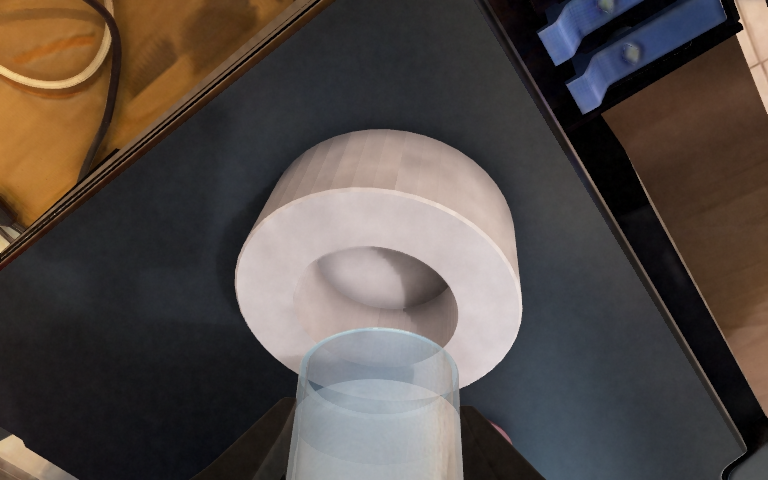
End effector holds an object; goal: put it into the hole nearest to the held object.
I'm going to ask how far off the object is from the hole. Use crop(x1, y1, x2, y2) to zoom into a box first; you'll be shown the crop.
crop(110, 70, 520, 480)
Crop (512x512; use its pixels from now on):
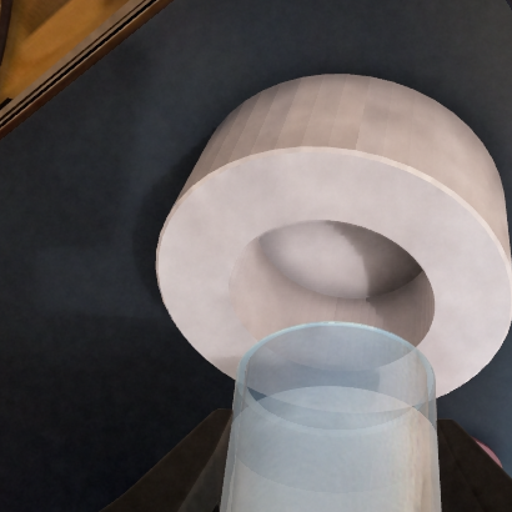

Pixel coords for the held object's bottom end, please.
x=335, y=382

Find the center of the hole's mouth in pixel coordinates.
x=330, y=302

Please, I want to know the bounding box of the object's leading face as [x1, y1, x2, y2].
[236, 319, 435, 433]

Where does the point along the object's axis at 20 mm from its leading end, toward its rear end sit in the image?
x=331, y=492

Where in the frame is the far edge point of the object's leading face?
x=324, y=433

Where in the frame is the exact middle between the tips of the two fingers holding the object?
x=333, y=443

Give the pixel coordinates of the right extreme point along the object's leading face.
x=433, y=391

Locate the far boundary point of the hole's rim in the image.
x=319, y=368

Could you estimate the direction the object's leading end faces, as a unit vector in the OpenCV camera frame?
[0.02, -0.67, 0.74]

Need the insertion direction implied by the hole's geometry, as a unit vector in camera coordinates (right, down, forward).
[0.13, -0.60, 0.79]

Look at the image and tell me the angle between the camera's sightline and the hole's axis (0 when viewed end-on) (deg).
45°

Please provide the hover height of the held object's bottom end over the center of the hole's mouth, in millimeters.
12.2 mm

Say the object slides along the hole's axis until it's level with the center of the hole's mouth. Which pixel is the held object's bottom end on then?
x=344, y=332

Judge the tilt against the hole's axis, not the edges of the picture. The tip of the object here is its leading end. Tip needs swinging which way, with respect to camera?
Away from the camera.

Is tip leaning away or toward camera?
toward

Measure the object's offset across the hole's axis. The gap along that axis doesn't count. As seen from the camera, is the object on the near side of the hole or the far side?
far

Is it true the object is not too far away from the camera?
No

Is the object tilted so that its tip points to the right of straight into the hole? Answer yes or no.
no
